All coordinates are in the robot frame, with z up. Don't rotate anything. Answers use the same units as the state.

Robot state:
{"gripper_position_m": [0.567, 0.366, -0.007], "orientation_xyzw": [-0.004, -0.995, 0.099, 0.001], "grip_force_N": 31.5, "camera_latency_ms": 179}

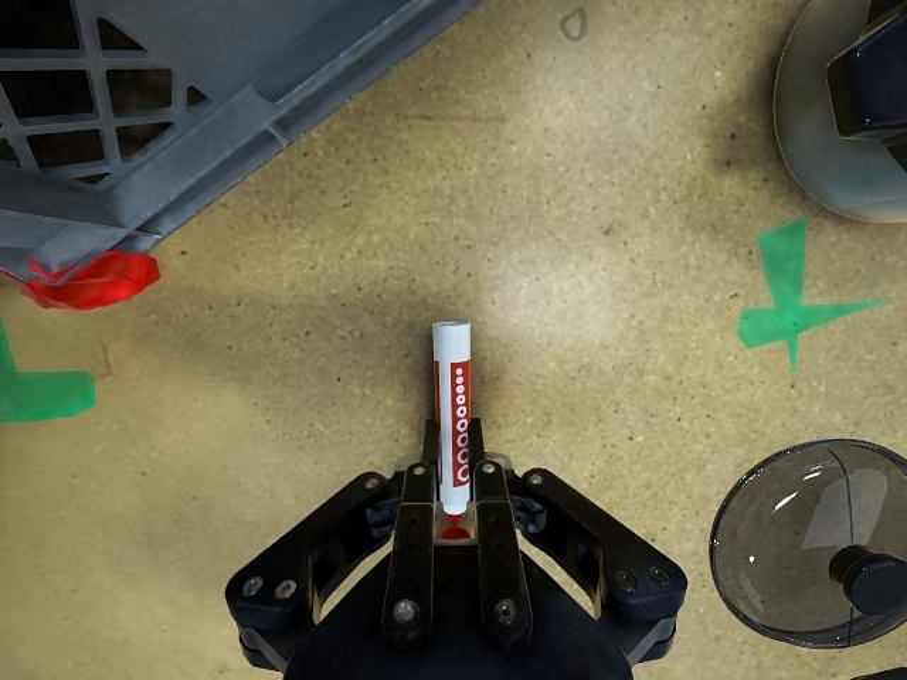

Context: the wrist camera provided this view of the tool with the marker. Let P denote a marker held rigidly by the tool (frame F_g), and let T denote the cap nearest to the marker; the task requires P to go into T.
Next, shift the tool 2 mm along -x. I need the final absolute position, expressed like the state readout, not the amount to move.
[0.565, 0.366, -0.007]
